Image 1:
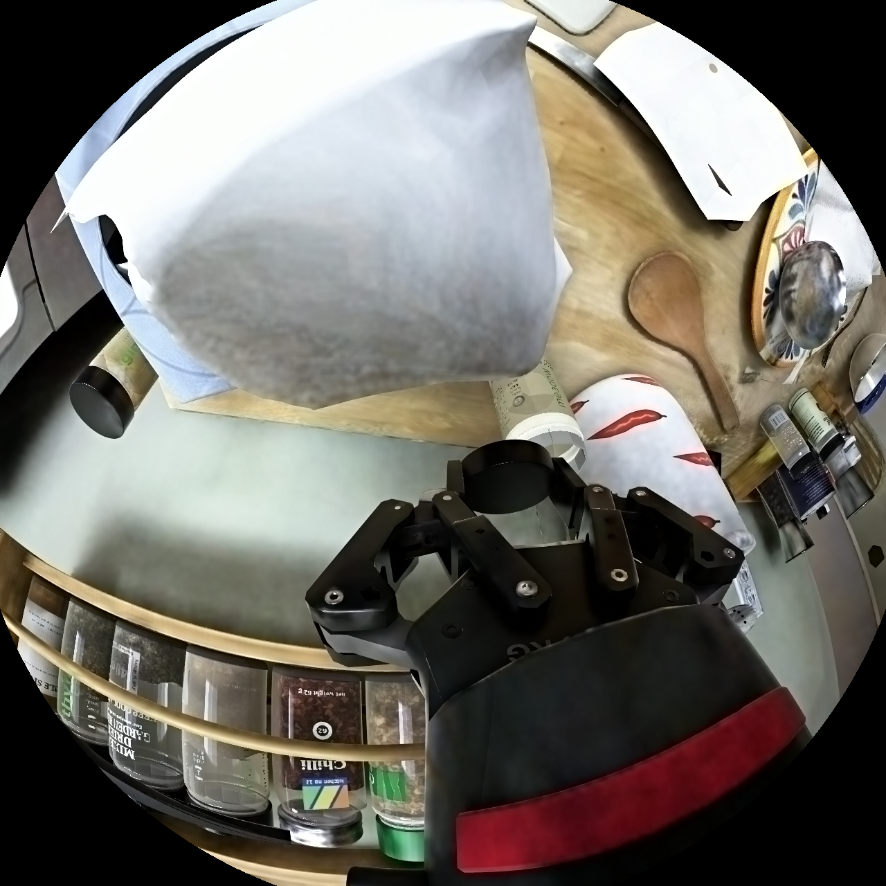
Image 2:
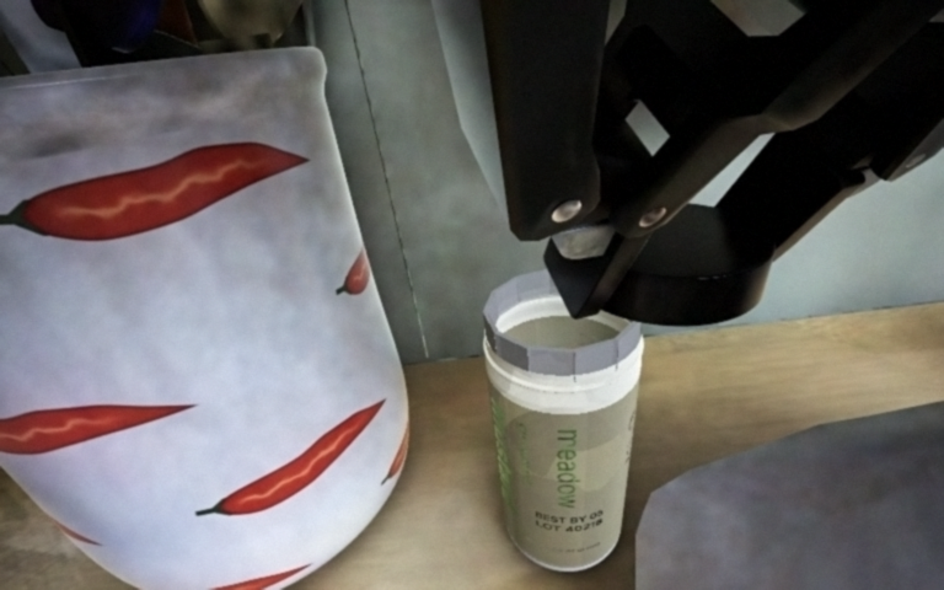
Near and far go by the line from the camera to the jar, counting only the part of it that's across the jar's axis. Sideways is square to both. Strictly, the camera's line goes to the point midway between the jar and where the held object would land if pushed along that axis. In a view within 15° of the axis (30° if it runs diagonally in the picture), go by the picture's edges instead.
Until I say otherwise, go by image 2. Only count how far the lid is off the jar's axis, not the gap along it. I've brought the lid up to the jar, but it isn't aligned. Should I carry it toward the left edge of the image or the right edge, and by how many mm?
The left edge, 27 mm
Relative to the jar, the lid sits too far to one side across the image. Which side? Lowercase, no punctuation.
right
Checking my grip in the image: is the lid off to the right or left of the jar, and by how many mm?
Right, 27 mm
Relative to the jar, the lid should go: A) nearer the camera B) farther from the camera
A
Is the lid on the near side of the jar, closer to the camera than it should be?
No
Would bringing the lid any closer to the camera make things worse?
No
